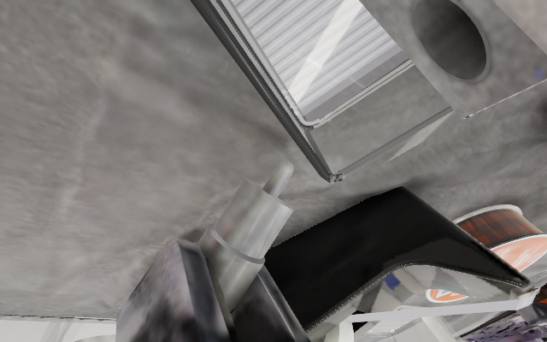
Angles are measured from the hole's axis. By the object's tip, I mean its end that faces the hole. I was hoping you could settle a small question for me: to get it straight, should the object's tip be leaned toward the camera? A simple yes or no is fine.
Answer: Yes
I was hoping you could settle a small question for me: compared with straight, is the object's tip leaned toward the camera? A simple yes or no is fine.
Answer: No
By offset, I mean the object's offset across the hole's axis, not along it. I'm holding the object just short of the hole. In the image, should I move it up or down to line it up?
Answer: up
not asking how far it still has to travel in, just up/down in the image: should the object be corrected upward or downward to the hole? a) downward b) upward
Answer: b
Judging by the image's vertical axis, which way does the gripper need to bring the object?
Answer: Up
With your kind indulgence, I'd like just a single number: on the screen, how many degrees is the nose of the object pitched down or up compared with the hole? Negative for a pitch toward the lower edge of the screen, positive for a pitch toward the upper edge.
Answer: +20.6°
